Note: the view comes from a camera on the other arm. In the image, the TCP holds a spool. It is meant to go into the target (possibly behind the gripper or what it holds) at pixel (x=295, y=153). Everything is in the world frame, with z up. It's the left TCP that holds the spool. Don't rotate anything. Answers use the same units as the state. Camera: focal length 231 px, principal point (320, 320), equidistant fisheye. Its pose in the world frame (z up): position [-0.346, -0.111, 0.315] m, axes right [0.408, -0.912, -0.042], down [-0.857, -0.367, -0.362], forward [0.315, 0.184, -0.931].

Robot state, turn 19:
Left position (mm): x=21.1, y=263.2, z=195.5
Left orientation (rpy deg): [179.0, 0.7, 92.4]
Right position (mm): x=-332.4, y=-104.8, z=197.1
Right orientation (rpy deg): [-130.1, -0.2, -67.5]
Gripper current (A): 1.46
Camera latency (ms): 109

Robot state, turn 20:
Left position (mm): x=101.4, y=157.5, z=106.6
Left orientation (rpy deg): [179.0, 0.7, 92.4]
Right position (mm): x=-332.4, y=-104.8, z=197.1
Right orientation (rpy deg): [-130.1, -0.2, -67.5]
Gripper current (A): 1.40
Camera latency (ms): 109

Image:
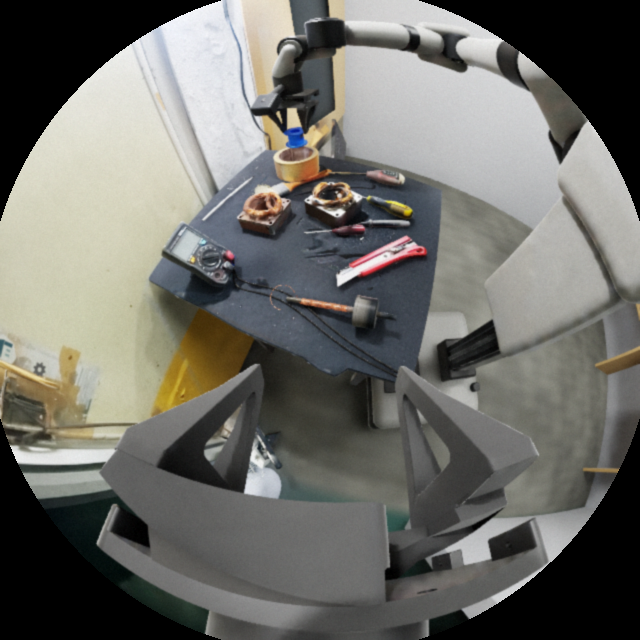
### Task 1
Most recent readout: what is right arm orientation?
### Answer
[-130.1, -0.2, -67.5]
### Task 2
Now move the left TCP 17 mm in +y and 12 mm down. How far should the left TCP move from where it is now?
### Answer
x=0.0, y=17.0, z=-12.0
